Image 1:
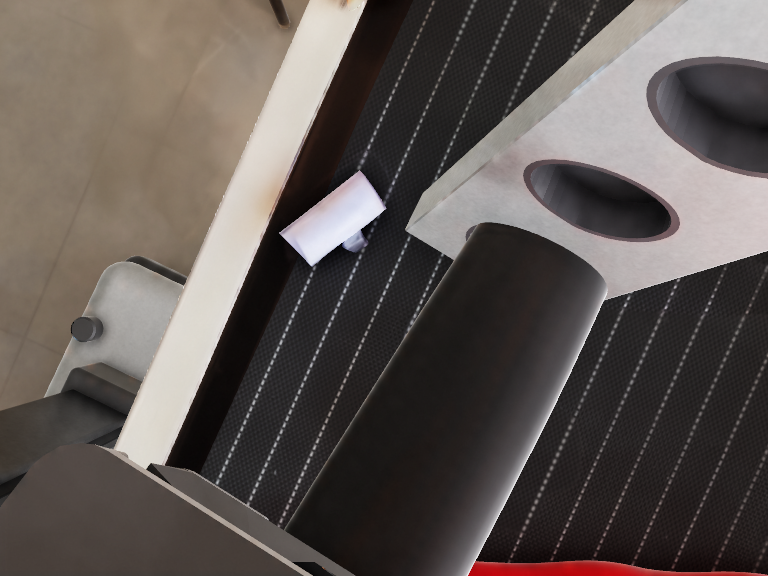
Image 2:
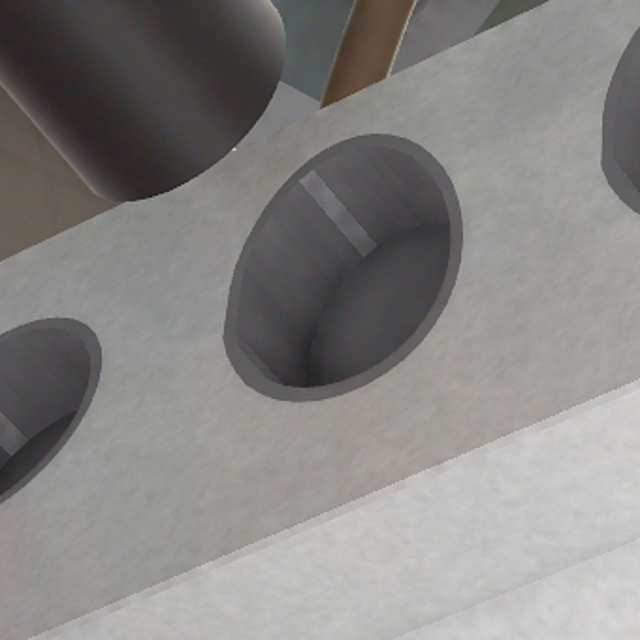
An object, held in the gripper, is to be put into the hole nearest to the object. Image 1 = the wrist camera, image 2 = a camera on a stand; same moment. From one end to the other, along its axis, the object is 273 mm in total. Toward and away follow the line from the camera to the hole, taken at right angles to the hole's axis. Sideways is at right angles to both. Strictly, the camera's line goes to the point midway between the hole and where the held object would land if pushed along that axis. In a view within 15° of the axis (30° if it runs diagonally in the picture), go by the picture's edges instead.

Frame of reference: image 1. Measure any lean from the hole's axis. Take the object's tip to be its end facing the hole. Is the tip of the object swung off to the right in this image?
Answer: Yes.
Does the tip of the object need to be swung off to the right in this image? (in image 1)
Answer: No.
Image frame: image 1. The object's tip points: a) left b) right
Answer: b
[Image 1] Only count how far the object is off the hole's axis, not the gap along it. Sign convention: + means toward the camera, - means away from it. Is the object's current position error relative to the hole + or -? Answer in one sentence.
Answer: The error is -.
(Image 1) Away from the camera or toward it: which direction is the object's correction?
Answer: Toward the camera.
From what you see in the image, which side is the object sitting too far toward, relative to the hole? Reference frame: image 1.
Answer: The left
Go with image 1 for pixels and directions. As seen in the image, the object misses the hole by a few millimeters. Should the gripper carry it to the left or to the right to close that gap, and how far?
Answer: To the right, 10 mm
